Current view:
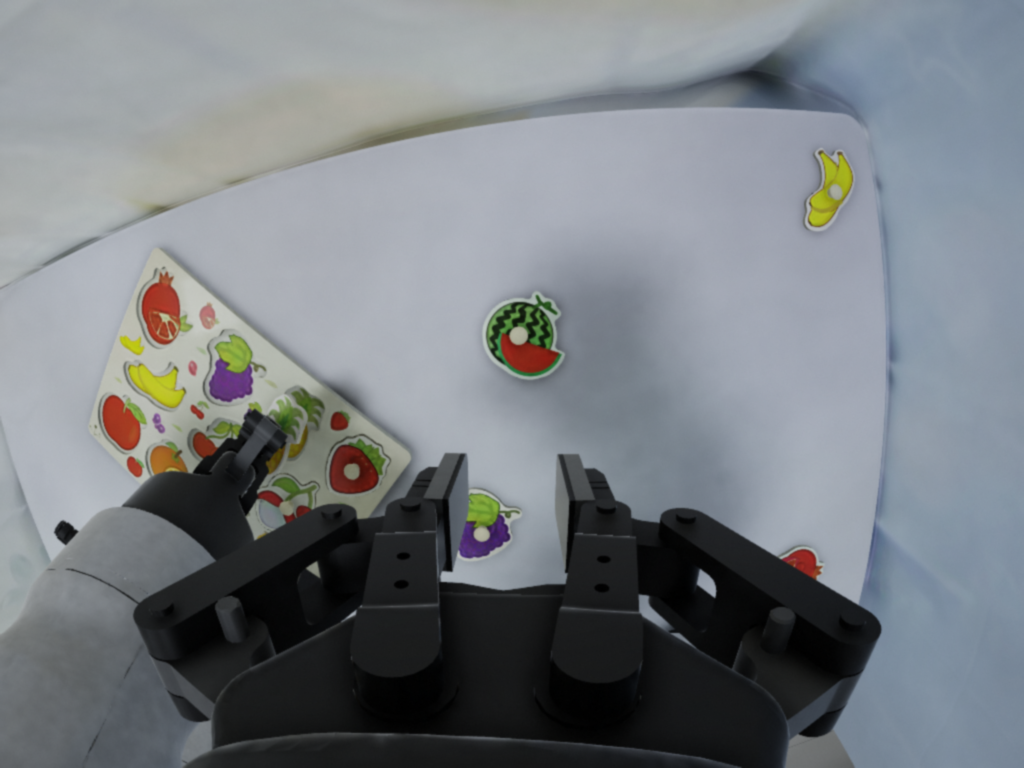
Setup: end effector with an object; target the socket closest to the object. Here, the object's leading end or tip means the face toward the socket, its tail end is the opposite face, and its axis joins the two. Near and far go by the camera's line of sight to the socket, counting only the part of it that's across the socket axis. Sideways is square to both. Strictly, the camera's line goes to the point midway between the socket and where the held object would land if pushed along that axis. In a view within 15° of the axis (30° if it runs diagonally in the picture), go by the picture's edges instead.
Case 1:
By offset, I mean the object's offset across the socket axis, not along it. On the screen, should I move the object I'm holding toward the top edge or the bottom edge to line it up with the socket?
top

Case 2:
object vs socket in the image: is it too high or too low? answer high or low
low

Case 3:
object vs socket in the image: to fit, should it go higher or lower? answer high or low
high

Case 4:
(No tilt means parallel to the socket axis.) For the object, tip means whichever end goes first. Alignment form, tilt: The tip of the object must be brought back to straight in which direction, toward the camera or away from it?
The tip must be brought back 5° away from the camera.

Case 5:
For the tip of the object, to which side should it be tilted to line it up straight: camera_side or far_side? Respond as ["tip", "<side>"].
["tip", "far_side"]

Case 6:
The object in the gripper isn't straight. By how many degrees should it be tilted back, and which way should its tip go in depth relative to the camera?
5°, tip away from the camera

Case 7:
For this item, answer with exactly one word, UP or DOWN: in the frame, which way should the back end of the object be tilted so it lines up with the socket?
DOWN

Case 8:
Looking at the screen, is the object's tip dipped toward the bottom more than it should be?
Yes
